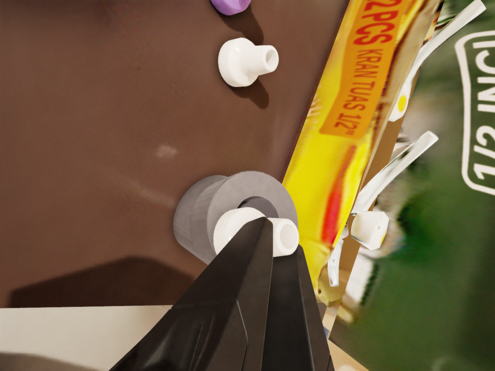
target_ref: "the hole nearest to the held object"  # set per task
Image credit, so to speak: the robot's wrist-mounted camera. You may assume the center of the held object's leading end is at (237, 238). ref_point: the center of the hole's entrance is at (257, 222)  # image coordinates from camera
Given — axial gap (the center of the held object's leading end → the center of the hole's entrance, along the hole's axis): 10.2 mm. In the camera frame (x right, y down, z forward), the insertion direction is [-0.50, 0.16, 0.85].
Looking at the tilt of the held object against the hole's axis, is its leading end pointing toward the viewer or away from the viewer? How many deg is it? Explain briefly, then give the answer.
If it were straight, the held object would be seen about 28° from end-on
It's seen about 38° from end-on
Its tail end leans 38 - 28 = 10° away from the viewer, so its leading end points toward the viewer
Answer: toward, 10°
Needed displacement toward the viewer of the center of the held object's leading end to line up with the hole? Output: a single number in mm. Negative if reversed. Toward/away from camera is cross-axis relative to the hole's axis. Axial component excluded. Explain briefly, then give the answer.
Leading end at (237, 238), hole at (257, 222)
Gap along the axis ≈ 10.2 mm
Pushed straight in, it lands at (226, 238)
Its miss has a component of 31.5 px toward the viewer
Scale that way ≈ 1.86 px/mm
Offset = 31.5 / 1.86 = 16.9 mm
Answer: -16.9
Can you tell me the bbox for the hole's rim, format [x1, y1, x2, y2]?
[234, 196, 279, 250]
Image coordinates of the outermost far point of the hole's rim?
(279, 222)
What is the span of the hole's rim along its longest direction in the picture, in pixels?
54 px
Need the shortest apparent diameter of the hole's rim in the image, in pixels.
45 px
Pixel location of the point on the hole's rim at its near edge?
(233, 223)
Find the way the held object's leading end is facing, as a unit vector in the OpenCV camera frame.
[-0.64, 0.17, 0.75]
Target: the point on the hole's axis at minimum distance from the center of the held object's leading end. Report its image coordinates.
(269, 221)
